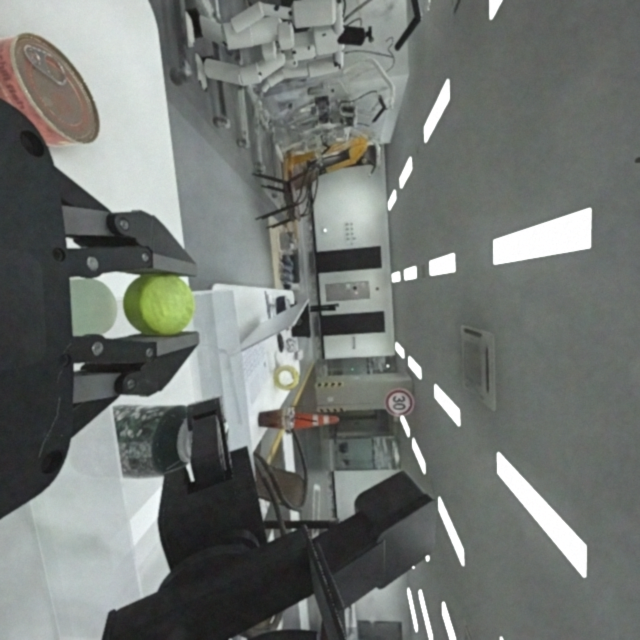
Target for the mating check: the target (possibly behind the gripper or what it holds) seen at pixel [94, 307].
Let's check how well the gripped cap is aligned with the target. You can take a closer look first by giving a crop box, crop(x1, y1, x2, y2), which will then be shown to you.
crop(50, 190, 250, 390)
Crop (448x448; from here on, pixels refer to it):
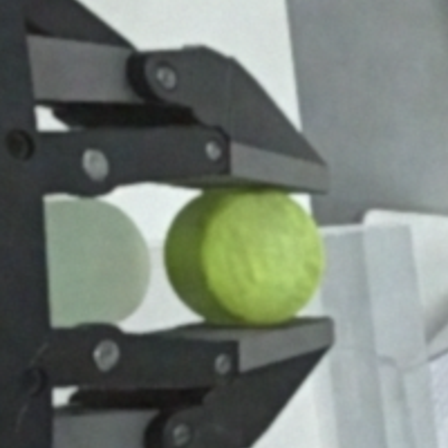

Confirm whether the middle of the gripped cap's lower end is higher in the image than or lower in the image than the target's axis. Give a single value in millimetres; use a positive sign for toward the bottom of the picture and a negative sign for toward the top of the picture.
1.1

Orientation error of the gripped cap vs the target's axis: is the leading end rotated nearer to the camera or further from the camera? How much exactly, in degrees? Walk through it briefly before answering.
If it were straight, the gripped cap would be seen about 55° from end-on
It's seen about 33° from end-on
Its rear end leans 55 - 33 = 22° nearer to the camera, so its leading end points further from the camera
=> 22° further

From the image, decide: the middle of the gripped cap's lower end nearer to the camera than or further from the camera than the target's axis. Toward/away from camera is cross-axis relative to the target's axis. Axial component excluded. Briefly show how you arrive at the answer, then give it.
Leading end at (235, 257), target at (99, 262)
Gap along the axis ≈ 18.2 mm
Pushed straight on, it lands at (159, 263)
Its miss has a component of 59.1 px further from the camera
Scale that way ≈ 3.82 px/mm
Offset = 59.1 / 3.82 = 15.5 mm
=> Further

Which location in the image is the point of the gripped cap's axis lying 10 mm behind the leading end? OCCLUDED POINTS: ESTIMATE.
(265, 256)

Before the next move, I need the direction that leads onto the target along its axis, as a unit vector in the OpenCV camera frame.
[-0.99, 0.07, 0.09]

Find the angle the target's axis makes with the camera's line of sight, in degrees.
47

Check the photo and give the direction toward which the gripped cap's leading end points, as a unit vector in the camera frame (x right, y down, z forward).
[-0.89, -0.01, 0.45]

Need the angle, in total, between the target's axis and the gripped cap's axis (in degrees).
22
